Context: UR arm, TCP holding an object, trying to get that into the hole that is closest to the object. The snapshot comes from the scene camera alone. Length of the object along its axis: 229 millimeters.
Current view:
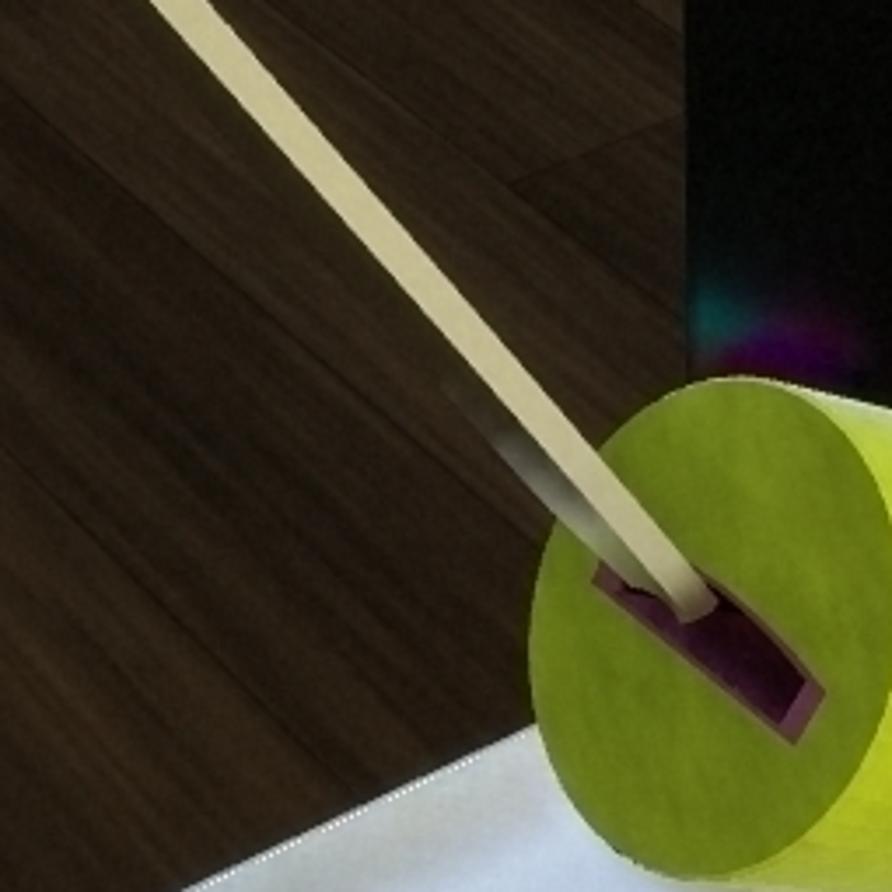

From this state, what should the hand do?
Tilt the object's rear end 23 deg toward the bottom of the picture and 11 deg further from the camera, pivoting on its leading end. Shift the object 1.6 mm toward the bottom of the picture. Then push it straight in.
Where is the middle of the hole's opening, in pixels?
(708, 625)
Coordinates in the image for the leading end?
(674, 594)
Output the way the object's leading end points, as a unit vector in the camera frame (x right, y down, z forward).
[0.46, 0.56, 0.69]
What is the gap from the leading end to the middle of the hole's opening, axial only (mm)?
4.3 mm
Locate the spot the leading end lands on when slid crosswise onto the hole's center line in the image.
(665, 617)
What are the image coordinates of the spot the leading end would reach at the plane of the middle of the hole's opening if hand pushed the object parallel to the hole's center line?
(717, 602)
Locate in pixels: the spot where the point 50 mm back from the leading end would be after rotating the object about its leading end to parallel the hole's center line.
(100, 485)
